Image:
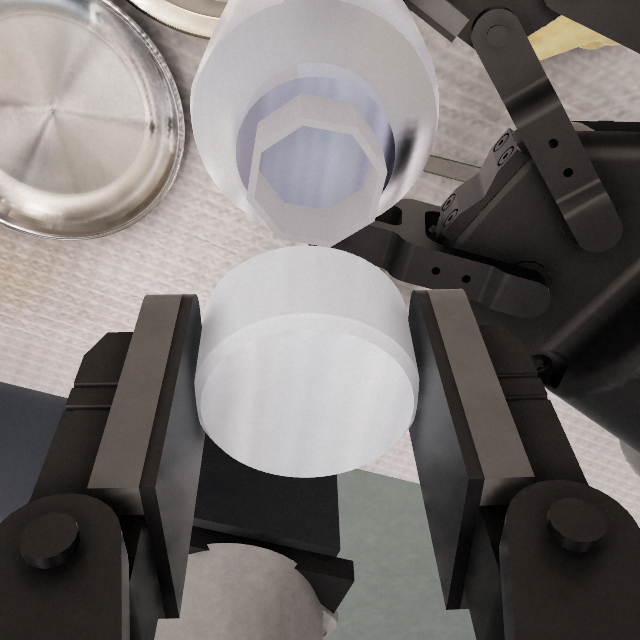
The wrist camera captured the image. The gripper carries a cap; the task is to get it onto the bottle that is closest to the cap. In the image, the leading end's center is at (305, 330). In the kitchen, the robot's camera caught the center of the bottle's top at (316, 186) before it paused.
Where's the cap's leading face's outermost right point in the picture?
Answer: (407, 328)
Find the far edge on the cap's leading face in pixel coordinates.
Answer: (307, 402)
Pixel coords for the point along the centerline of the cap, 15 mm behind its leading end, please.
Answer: (307, 401)
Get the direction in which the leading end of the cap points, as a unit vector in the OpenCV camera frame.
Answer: [-0.03, -0.64, 0.77]
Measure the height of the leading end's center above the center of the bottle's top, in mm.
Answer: 32.3 mm
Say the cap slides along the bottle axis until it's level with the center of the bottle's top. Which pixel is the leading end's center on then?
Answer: (305, 229)
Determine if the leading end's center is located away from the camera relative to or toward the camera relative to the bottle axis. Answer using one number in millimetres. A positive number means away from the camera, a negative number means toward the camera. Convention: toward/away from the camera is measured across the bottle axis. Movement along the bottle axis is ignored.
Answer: 8.8
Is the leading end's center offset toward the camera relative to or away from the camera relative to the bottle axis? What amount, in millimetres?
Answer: Away, 8.8 mm
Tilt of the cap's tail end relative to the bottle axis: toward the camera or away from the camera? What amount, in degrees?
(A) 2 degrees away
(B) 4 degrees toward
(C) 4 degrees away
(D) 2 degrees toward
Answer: C
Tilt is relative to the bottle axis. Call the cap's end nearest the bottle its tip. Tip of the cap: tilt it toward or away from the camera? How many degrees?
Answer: Away, 4°
